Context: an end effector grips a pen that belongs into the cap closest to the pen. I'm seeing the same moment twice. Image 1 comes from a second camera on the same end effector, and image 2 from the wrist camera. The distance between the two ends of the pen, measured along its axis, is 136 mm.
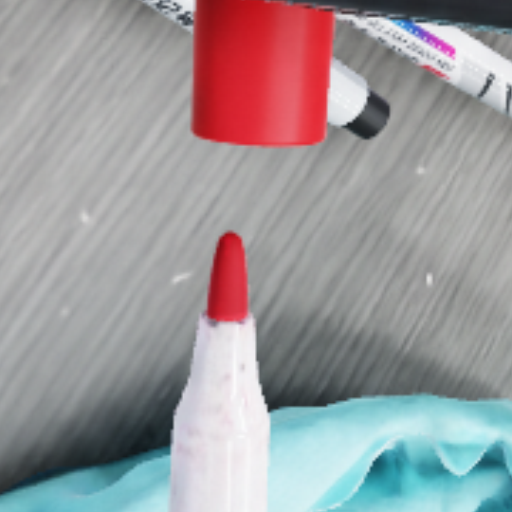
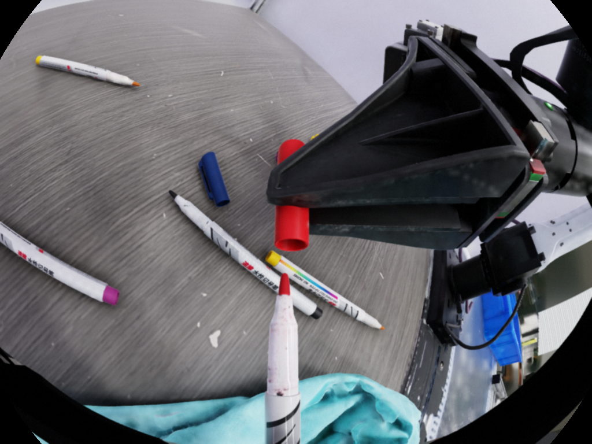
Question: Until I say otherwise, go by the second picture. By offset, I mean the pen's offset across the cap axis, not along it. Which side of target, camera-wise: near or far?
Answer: Far.
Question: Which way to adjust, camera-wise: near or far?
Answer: Near.
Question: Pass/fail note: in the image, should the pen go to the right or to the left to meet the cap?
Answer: To the right
